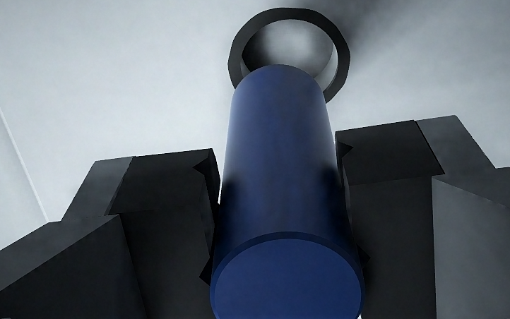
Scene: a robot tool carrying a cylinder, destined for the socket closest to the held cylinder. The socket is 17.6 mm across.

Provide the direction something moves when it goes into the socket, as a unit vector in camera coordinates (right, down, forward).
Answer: [-0.02, -0.56, 0.83]

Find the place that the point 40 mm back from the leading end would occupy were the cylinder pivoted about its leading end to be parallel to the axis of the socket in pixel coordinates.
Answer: (292, 276)

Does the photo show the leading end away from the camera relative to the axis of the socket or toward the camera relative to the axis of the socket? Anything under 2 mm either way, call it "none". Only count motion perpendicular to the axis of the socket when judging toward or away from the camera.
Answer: Away

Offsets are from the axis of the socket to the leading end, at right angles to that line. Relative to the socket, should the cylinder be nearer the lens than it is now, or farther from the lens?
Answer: Nearer

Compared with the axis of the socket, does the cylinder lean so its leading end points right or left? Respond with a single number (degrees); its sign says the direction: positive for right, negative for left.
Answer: 1

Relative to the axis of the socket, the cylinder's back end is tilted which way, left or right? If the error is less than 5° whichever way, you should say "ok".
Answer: ok

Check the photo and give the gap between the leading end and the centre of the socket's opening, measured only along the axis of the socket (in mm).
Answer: 9.3 mm

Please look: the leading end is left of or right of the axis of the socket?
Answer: Left

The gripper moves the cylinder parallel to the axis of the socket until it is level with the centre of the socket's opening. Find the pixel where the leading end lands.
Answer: (275, 82)

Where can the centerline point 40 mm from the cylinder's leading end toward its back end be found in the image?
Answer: (284, 243)

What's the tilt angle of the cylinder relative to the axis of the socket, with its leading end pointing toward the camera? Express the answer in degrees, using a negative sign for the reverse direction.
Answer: -7

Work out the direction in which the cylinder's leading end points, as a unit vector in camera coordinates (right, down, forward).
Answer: [0.01, -0.46, 0.89]

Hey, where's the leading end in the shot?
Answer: (278, 108)
